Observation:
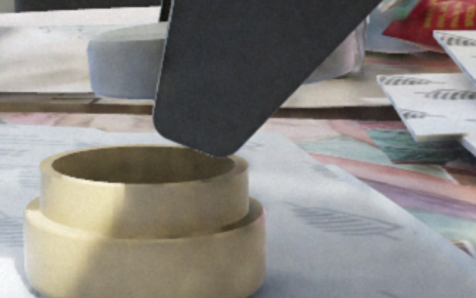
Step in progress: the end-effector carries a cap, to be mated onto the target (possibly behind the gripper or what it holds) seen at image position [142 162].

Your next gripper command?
Tilt the cap's top 5.2 degrees right, pivoting on its leading end. Move the cap 12 mm left and 6 mm away from the camera. Then slide it straight on.
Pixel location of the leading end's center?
(219, 78)
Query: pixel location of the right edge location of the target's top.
(249, 163)
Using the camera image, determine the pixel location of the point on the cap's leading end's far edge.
(214, 65)
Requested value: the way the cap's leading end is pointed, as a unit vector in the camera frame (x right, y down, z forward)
[0.11, 0.99, 0.05]
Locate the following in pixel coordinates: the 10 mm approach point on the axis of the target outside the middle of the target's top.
(141, 101)
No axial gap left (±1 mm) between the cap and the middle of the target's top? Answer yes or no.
no
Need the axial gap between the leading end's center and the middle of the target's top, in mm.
14 mm
